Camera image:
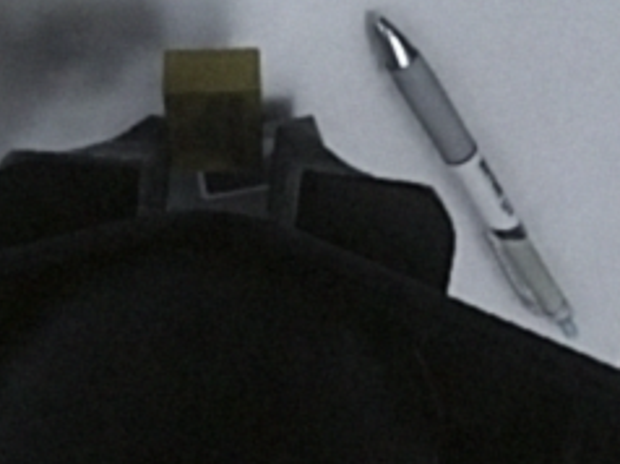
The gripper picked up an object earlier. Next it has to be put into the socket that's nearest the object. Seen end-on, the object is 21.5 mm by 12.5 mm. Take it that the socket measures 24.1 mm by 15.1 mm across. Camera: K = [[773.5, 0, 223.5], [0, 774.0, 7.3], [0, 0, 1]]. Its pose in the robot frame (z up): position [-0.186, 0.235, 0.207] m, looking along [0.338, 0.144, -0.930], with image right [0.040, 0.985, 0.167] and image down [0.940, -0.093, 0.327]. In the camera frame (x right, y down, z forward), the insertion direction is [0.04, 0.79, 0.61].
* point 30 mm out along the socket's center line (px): (244, 85)

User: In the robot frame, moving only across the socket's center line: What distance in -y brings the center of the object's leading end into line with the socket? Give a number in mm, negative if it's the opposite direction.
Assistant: -9

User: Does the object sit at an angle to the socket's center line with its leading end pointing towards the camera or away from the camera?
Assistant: away

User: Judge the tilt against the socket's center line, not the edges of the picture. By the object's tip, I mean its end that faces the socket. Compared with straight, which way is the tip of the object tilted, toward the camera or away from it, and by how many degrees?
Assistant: Away from the camera, 9.5°

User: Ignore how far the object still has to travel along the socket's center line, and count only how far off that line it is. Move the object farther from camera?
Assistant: Yes

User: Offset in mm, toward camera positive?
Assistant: 10 mm
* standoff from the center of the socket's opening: 18 mm

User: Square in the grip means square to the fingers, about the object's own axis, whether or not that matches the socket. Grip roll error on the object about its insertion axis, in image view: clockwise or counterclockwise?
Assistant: counterclockwise

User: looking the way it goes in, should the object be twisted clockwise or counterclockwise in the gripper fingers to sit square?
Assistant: clockwise
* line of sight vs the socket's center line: 40.9°

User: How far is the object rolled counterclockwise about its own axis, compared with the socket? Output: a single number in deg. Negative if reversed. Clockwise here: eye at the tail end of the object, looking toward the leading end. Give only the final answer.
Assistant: -9.3

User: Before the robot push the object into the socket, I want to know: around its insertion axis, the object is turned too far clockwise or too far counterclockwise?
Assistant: Too far clockwise

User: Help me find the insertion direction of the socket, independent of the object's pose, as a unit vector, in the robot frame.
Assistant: [0.95, 0.05, -0.30]
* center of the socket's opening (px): (246, 166)
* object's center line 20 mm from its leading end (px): (214, 102)
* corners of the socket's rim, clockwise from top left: (198, 152), (283, 138), (297, 180), (207, 195)

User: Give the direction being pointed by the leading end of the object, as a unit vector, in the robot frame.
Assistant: [0.89, 0.07, -0.45]
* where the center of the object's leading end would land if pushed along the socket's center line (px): (220, 197)
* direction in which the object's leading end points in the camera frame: [0.03, 0.68, 0.73]
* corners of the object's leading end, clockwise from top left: (174, 131), (259, 128), (262, 171), (173, 174)

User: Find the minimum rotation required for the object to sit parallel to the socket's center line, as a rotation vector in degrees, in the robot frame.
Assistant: [0, -9, -2]
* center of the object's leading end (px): (217, 151)

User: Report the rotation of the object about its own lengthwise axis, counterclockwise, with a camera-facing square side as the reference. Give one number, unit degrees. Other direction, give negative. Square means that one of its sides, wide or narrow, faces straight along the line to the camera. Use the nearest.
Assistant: -2.2
